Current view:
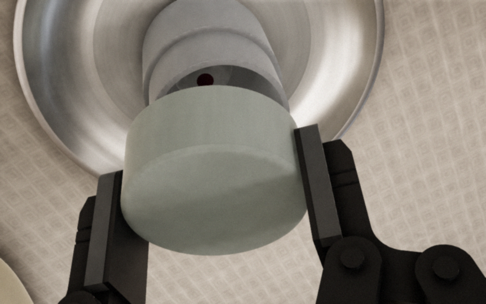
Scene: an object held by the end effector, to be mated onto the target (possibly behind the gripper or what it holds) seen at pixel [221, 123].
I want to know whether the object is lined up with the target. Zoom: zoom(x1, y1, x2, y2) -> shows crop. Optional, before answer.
zoom(70, 0, 370, 300)
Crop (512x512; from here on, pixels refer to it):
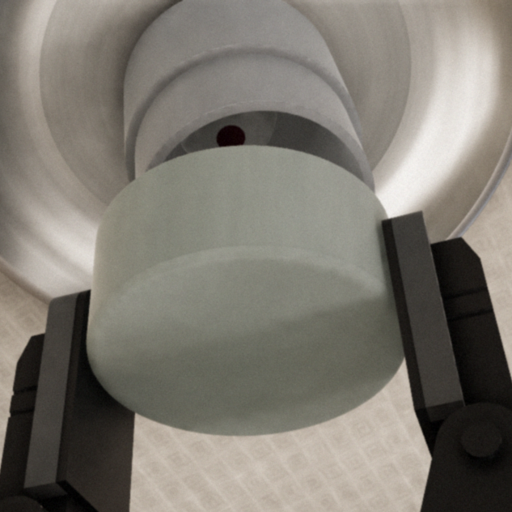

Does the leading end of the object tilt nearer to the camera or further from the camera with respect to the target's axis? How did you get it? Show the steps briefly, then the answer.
If it were straight, the object would be seen about 35° from end-on
It's seen about 49° from end-on
Its back end leans 49 - 35 = 14° further from the camera, so its leading end points nearer to the camera
=> Nearer

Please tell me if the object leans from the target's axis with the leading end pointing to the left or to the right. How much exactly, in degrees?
7° right

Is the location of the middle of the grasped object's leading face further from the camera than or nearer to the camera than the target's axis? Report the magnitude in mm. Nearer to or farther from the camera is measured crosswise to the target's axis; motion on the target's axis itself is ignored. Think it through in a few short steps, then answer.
Leading end at (245, 252), target at (258, 210)
Gap along the axis ≈ 13.7 mm
Pushed straight on, it lands at (237, 211)
Its miss has a component of 3.7 px nearer to the camera
Scale that way ≈ 4.5 px/mm
Offset = 3.7 / 4.5 = 0.8 mm
=> 0.8 mm nearer

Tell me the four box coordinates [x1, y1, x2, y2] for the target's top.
[136, 101, 375, 305]

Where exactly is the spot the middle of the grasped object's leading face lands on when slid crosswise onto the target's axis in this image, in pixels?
(267, 252)

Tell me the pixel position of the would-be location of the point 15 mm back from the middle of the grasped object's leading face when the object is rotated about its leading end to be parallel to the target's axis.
(255, 305)

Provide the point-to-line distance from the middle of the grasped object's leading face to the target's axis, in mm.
3.9
